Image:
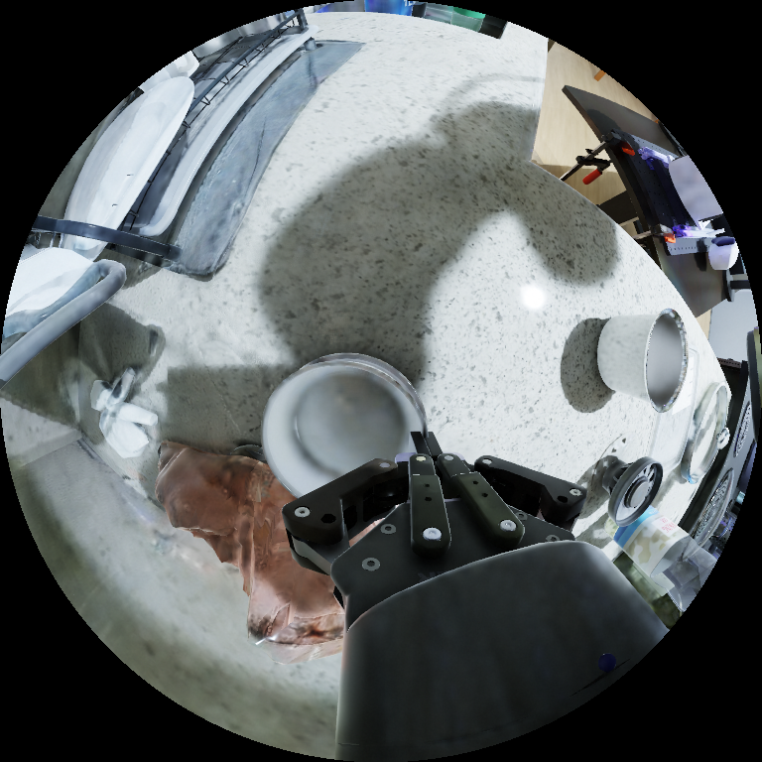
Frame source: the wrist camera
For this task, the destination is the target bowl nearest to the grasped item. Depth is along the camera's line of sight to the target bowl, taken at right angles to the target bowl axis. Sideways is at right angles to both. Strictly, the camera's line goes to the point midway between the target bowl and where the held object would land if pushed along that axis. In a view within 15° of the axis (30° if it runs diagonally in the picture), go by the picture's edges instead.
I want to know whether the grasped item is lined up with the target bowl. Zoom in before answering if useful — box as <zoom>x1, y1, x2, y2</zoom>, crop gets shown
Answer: <zoom>190, 270, 450, 530</zoom>
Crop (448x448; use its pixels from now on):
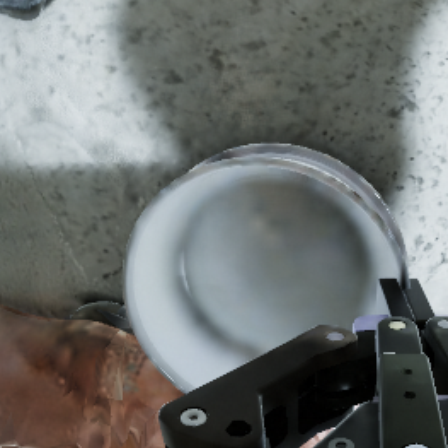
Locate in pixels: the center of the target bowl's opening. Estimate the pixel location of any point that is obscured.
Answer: (272, 281)
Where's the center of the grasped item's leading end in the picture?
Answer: (275, 267)
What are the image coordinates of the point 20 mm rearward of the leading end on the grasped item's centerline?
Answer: (268, 285)
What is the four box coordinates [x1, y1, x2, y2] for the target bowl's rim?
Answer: [151, 151, 401, 387]
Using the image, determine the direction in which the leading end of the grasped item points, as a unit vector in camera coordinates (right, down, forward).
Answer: [0.03, -0.20, 0.98]
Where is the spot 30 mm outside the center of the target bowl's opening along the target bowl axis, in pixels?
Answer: (262, 306)
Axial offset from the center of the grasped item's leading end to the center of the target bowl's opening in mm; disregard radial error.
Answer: 12.9 mm
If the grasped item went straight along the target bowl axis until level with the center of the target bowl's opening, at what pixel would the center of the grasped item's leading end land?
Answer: (279, 258)
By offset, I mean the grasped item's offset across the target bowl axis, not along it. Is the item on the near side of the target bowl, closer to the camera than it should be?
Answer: Yes
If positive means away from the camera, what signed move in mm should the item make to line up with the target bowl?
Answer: +12.3 mm
